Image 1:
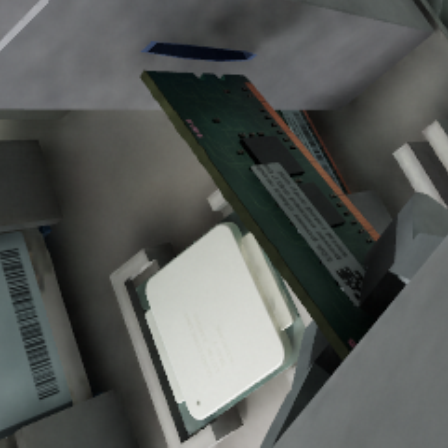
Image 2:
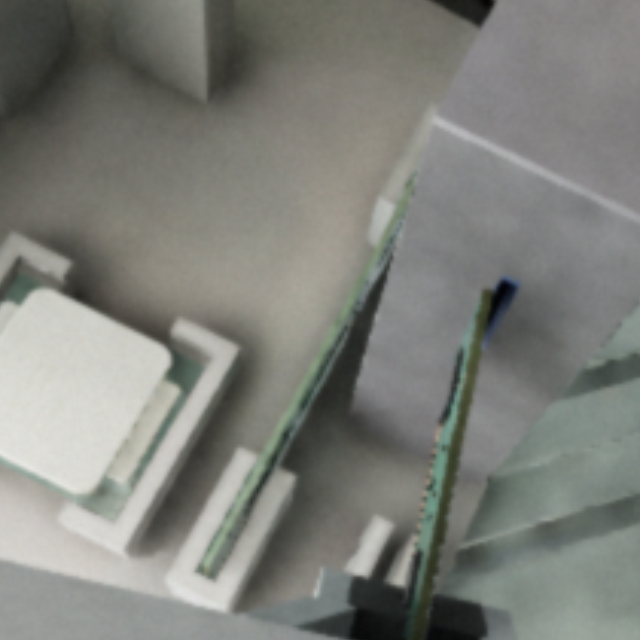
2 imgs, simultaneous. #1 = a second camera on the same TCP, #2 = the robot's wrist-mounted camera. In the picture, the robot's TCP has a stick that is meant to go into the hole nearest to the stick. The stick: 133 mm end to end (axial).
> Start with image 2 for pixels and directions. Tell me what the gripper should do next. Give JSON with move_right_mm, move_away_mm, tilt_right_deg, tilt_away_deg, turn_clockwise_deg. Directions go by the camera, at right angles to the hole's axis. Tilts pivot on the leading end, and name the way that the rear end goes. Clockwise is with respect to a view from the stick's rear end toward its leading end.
{"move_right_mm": 2.1, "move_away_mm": 2.7, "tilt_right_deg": -13, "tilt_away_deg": 0, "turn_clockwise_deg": 0}
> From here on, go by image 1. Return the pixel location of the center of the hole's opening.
(204, 53)
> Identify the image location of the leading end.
(196, 75)
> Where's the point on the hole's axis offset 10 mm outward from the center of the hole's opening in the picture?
(224, 94)
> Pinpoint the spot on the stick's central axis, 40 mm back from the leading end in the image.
(319, 232)
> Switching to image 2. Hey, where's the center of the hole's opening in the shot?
(487, 320)
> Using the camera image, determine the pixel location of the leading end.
(471, 327)
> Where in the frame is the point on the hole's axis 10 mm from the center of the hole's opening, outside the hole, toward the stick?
(466, 365)
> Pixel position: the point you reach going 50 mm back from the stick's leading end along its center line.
(414, 600)
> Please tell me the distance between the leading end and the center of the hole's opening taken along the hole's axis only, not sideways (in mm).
4.0 mm
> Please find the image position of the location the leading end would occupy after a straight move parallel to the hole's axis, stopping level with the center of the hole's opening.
(480, 309)
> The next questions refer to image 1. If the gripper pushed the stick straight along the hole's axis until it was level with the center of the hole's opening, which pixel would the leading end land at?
(188, 59)
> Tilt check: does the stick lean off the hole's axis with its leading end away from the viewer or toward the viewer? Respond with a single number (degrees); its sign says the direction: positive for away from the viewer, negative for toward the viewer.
8
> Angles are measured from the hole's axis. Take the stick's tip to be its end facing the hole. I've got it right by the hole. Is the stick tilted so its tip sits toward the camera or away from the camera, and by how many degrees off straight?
Tip away from the camera, 8°
